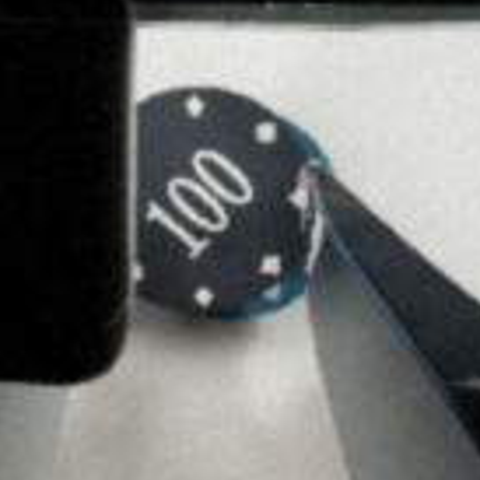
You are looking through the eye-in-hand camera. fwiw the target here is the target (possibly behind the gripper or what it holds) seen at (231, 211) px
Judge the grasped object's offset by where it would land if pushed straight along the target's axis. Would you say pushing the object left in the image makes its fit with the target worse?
Yes
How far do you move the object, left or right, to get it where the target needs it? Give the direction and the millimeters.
3.6 mm right
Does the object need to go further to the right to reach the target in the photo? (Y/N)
Y
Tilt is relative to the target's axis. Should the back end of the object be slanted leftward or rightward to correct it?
It should be slanted leftward.
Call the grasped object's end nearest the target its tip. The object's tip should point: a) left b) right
b
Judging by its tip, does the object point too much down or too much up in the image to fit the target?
up
